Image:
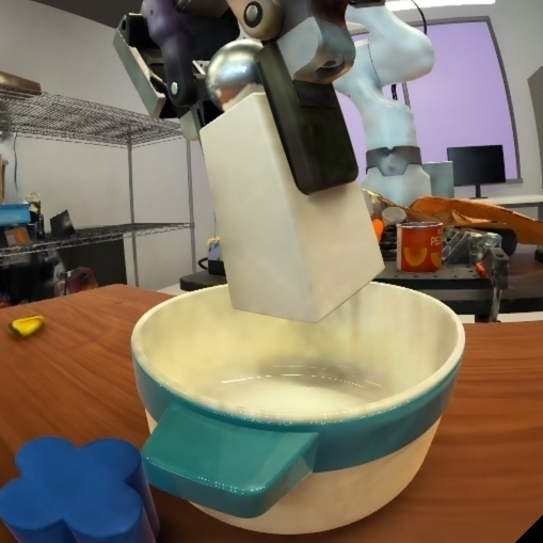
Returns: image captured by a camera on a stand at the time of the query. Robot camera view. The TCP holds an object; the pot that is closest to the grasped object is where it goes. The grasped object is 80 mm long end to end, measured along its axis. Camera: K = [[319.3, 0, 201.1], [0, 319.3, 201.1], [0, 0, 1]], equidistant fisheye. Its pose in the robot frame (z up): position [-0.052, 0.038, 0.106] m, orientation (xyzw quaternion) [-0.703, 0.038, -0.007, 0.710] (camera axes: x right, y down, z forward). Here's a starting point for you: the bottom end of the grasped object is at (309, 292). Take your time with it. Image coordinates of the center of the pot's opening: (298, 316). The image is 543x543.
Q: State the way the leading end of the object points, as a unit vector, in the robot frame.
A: [0.23, -0.03, -0.97]
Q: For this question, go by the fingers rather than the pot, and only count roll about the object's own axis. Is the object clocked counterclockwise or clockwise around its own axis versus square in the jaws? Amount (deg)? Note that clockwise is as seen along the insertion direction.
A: Clockwise, 1°
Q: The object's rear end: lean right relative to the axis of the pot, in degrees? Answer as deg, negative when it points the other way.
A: -13
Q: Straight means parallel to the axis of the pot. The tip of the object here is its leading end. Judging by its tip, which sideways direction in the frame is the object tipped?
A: Right
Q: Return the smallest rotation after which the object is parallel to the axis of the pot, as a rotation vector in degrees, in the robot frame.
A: [2, 13, 0]
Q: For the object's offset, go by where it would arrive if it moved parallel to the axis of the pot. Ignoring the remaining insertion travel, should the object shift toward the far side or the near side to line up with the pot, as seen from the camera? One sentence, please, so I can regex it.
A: It should shift toward the far side.
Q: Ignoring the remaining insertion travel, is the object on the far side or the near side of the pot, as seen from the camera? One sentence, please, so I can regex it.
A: It is on the near side.
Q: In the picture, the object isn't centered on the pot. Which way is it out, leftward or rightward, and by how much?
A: Rightward, 4 mm
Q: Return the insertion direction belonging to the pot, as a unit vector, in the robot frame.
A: [0.00, 0.00, -1.00]
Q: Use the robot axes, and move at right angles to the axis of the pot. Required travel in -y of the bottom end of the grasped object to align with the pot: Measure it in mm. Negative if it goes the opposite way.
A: -22
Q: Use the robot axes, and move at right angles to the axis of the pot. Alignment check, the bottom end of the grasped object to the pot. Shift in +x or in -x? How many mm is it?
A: +x, 5 mm
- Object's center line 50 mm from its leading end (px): (265, 131)
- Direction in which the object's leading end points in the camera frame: [0.27, 0.96, -0.02]
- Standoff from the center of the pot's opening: 16 mm
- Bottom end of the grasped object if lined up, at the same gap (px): (299, 275)
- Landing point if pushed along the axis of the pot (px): (307, 339)
